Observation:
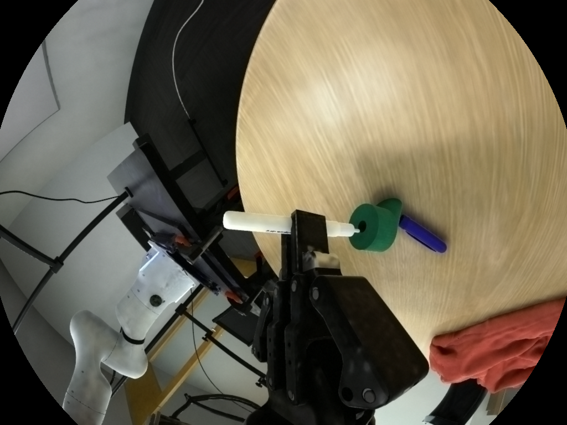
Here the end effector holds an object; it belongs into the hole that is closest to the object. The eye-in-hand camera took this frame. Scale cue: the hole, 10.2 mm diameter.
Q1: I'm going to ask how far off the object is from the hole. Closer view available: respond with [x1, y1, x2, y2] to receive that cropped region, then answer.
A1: [300, 180, 400, 280]
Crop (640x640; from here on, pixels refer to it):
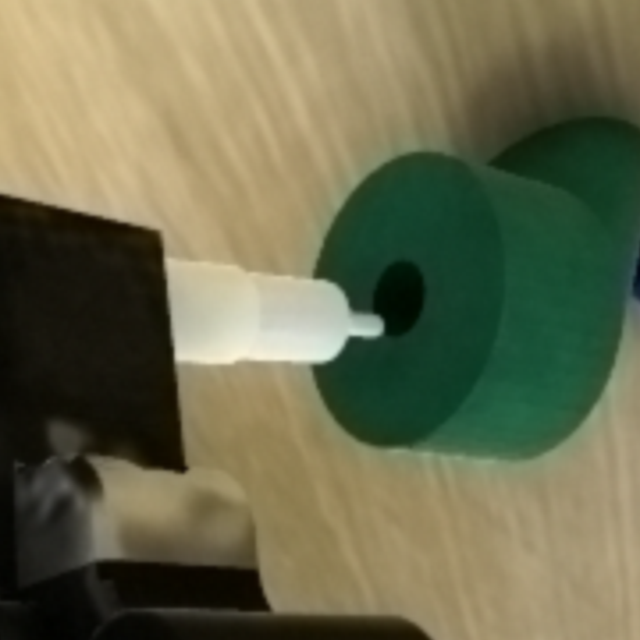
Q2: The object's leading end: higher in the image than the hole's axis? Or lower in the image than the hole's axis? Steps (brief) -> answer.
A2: Leading end at (380,326), hole at (398,298)
Gap along the axis ≈ 7.1 mm
Pushed straight in, it lands at (422,333)
Its miss has a component of 30.3 px toward the bottom of the picture
Scale that way ≈ 7.83 px/mm
Offset = 30.3 / 7.83 = 3.9 mm
Answer: Lower
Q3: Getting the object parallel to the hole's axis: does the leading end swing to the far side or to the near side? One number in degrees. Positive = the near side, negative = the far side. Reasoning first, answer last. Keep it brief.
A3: Leading end at (380,326)
20 mm back along its center line: (261,317)
If it were straight, that would be at (252,301)
The difference has a component of 11.5 px to the near side
At about 5.0 px/mm, that's 11.5 / 5.0 = 2.3 mm
Its back end leans asin(2.3 / 20) = 7° that way, so its leading end points to the far side
Answer: 7
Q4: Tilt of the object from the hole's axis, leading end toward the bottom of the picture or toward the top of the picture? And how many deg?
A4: Up, 4°
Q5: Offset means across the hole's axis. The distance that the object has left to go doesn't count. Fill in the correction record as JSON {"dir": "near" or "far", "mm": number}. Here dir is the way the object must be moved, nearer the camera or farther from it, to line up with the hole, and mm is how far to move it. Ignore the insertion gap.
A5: {"dir": "far", "mm": 5.9}
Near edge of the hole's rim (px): (424,303)
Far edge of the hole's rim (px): (373,293)
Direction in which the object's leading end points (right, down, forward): [0.90, 0.10, 0.43]
